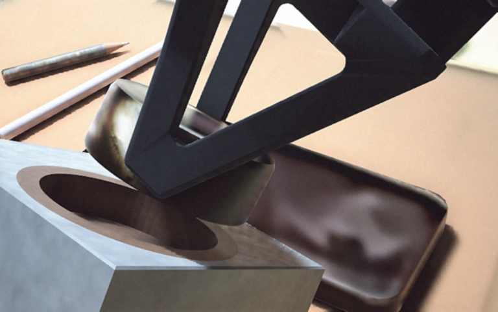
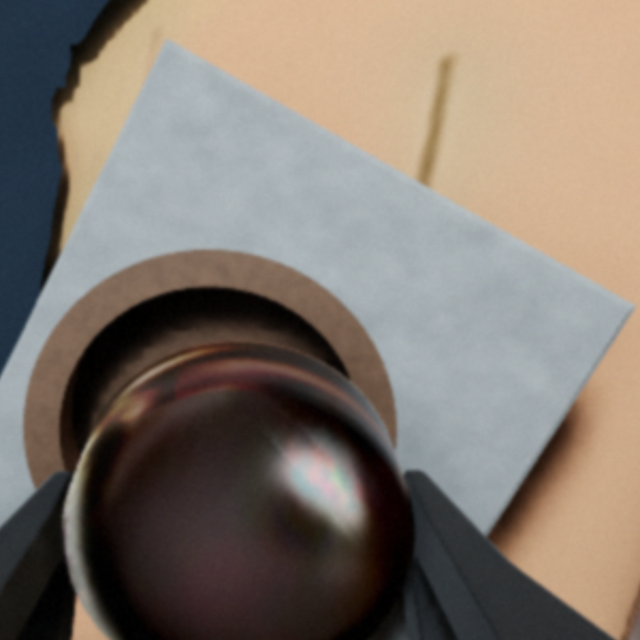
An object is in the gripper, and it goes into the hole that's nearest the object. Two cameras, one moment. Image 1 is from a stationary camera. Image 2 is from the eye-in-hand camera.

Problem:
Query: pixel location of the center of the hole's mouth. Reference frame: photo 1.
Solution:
x=130, y=209
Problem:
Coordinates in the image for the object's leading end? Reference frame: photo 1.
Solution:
x=166, y=179
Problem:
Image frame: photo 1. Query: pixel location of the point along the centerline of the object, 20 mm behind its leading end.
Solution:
x=197, y=120
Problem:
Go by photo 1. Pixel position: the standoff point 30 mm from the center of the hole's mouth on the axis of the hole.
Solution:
x=166, y=114
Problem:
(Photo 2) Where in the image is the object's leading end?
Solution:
x=239, y=488
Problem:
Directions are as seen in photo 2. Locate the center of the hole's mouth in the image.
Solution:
x=210, y=436
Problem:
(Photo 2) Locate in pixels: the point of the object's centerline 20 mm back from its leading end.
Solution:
x=238, y=550
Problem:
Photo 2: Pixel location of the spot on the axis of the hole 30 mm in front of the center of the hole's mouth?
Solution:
x=203, y=497
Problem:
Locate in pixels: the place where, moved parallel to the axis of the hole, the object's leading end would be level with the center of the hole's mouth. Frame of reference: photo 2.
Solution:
x=239, y=466
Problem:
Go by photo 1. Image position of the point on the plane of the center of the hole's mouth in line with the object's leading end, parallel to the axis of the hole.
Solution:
x=153, y=214
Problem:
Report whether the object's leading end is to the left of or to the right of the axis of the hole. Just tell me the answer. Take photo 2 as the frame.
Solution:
right
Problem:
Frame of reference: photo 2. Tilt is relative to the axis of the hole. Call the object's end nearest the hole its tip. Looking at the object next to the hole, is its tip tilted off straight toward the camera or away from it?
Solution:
Its tip is tilted off toward the camera.
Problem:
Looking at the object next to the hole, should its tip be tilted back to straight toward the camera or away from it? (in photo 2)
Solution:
Its tip should be tilted back away from the camera.
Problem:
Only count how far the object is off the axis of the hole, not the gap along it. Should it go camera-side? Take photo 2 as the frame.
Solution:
Yes.
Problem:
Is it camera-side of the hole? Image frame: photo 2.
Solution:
No.
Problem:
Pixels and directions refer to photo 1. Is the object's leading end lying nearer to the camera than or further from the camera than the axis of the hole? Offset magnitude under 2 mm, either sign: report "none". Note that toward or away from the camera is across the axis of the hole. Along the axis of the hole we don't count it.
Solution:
further
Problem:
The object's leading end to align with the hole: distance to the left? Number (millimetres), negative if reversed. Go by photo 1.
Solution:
7
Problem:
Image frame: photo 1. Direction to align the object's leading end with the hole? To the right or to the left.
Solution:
left
